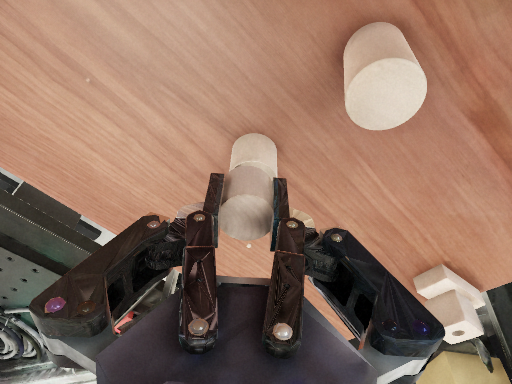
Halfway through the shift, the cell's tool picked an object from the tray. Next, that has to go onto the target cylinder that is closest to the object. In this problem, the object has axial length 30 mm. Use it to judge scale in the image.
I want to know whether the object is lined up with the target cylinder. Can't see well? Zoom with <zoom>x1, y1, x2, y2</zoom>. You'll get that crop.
<zoom>180, 80, 330, 230</zoom>
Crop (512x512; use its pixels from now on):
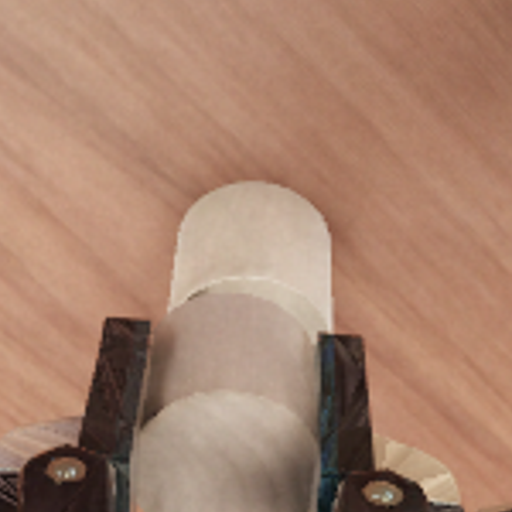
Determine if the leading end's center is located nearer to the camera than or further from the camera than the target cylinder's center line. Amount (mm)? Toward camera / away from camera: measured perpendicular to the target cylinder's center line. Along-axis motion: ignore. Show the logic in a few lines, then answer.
Leading end at (230, 367), target cylinder at (248, 345)
Gap along the axis ≈ 9.0 mm
Pushed straight on, it lands at (232, 332)
Its miss has a component of 11.7 px nearer to the camera
Scale that way ≈ 4.48 px/mm
Offset = 11.7 / 4.48 = 2.6 mm
Final answer: Nearer, 2.6 mm
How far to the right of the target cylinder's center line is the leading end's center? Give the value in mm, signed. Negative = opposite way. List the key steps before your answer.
Leading end at (230, 367), target cylinder at (248, 345)
Gap along the axis ≈ 9.0 mm
Pushed straight on, it lands at (232, 332)
Its miss has a component of 16.7 px to the left
Scale that way ≈ 5.84 px/mm
Offset = 16.7 / 5.84 = 2.9 mm
Final answer: -2.9
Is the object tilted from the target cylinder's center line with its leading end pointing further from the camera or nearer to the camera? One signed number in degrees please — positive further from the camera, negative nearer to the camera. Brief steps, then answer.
If it were straight, the object would be seen about 41° from end-on
It's seen about 32° from end-on
Its tail end leans 41 - 32 = 9° nearer to the camera, so its leading end points further from the camera
Final answer: 9
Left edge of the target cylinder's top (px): (163, 339)
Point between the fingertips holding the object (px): (231, 375)
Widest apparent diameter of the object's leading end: 173 px
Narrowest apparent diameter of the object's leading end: 145 px
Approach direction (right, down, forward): [0.03, -0.67, 0.75]
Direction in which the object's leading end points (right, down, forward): [0.01, -0.53, 0.85]
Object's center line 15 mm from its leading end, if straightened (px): (225, 430)
